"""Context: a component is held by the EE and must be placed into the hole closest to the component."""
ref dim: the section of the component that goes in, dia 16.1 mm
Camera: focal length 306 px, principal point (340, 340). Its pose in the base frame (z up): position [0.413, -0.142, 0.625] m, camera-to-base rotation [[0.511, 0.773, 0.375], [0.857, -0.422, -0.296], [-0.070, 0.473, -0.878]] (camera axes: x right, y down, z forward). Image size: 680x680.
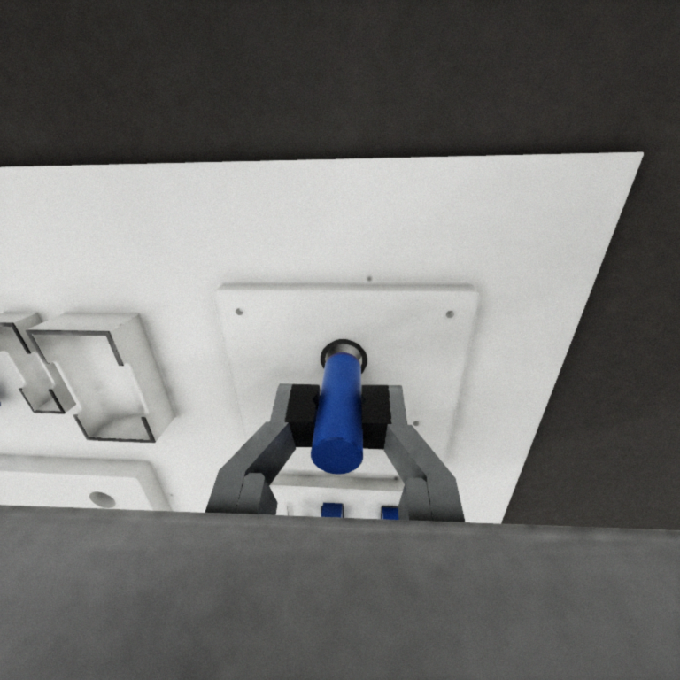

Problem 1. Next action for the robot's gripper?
It's lined up and straight, so guide it straight in.
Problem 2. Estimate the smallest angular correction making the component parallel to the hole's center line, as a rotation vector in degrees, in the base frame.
[1, -1, 0]
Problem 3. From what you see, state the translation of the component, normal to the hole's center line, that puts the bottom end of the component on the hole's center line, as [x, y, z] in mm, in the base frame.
[0.1, 0.0, 0.0]
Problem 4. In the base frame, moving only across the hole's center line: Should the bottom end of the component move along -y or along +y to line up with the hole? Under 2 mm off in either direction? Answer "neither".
neither
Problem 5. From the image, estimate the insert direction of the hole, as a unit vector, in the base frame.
[0.00, 0.00, -1.00]
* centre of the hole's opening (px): (343, 360)
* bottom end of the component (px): (342, 367)
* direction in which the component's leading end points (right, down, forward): [0.05, -0.48, 0.88]
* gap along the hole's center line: 6 mm
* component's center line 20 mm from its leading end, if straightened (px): (339, 395)
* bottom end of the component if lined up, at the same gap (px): (342, 367)
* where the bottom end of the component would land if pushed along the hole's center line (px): (343, 360)
